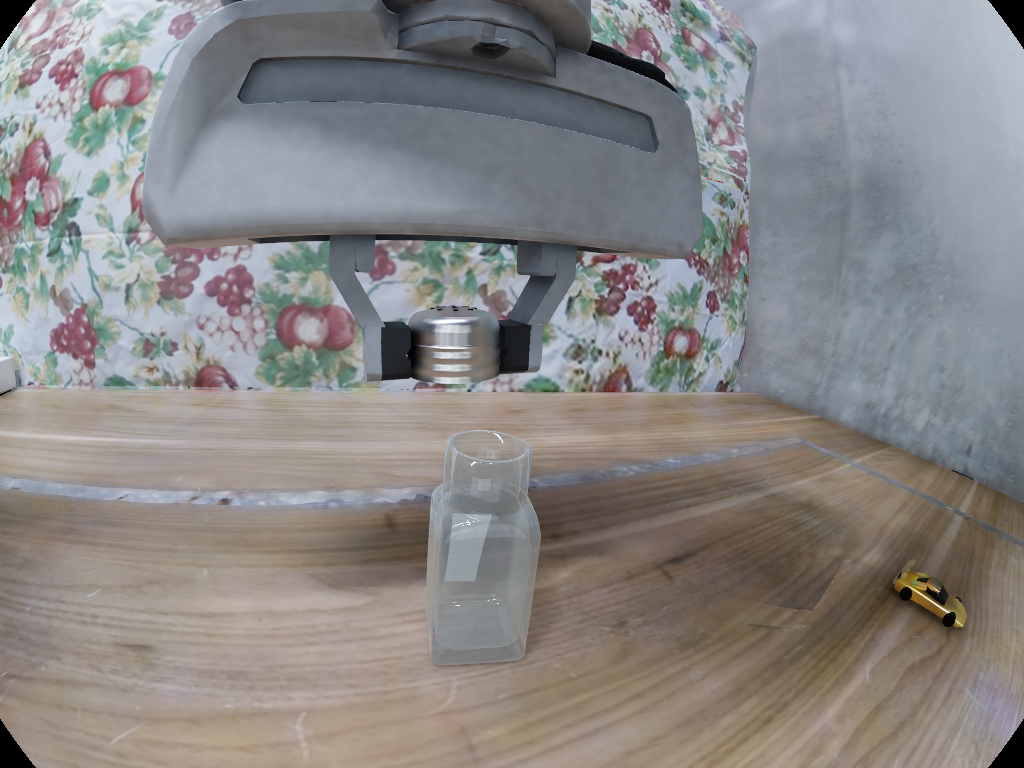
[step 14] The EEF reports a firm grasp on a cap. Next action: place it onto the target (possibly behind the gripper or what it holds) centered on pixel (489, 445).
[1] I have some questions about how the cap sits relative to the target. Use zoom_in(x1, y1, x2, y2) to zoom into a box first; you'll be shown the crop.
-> zoom_in(360, 250, 590, 480)
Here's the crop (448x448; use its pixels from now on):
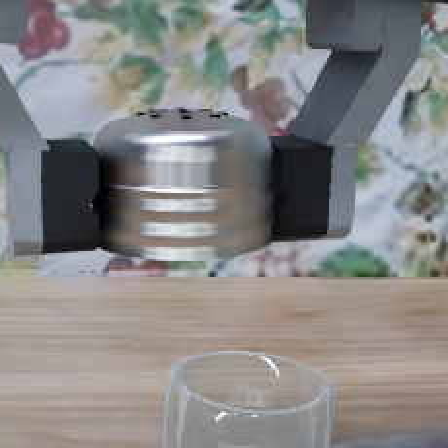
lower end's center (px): (181, 236)
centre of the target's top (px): (251, 380)
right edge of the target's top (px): (336, 386)
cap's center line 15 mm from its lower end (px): (182, 152)
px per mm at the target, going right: 5.6
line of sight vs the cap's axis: 76°
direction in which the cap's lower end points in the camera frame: [-0.03, 0.96, 0.26]
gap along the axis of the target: 23.1 mm
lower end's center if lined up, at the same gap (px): (264, 253)
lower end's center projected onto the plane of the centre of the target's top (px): (173, 358)
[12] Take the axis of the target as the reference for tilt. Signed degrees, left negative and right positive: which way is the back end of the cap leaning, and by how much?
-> -4°
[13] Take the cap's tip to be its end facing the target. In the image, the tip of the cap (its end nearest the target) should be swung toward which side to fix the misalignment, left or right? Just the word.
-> left
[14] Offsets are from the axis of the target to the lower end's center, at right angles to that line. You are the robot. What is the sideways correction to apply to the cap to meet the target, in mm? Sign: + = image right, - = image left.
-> +14.5 mm
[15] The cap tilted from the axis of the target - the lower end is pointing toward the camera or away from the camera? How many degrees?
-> 1° away
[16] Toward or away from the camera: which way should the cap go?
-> Toward the camera
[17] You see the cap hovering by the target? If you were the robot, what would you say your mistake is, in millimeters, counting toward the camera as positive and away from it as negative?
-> -7.8 mm
